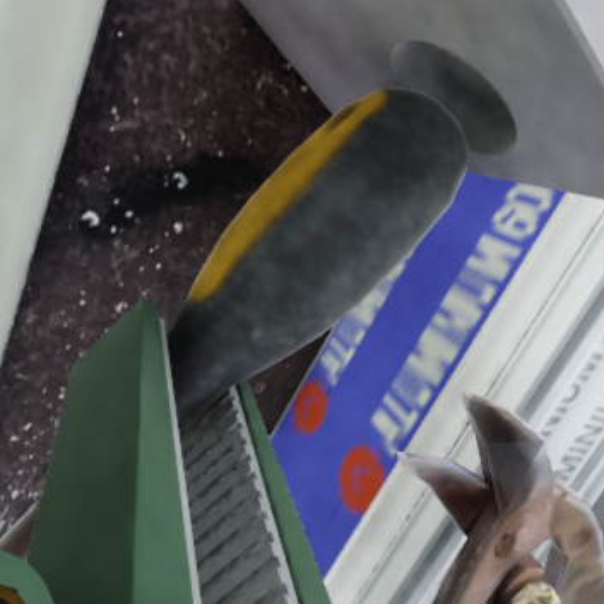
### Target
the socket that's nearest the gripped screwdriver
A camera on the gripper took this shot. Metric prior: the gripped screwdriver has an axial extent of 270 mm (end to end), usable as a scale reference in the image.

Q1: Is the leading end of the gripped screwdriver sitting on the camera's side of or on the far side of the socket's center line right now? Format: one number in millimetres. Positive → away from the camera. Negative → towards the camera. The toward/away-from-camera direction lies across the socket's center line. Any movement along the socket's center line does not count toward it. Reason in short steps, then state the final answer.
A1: Leading end at [438, 111], socket at [448, 100]
Gap along the axis ≈ 0.7 mm
Pushed straight in, it lands at [440, 108]
Its miss has a component of 11.6 px away from the camera
Scale that way ≈ 2.14 px/mm
Offset = 11.6 / 2.14 = 5.4 mm
So: +5.4

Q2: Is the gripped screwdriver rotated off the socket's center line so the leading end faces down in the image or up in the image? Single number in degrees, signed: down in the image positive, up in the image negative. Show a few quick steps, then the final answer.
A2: Leading end at [438, 111]
50 mm back along its center line: [273, 283]
If it were straight, that would be at [269, 279]
The difference has a component of 5.3 px down in the image
At about 4.73 px/mm, that's 5.3 / 4.73 = 1.1 mm
Its back end leans asin(1.1 / 50) = 1° that way, so its leading end points up in the image
So: -1
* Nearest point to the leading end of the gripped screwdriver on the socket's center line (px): [446, 103]
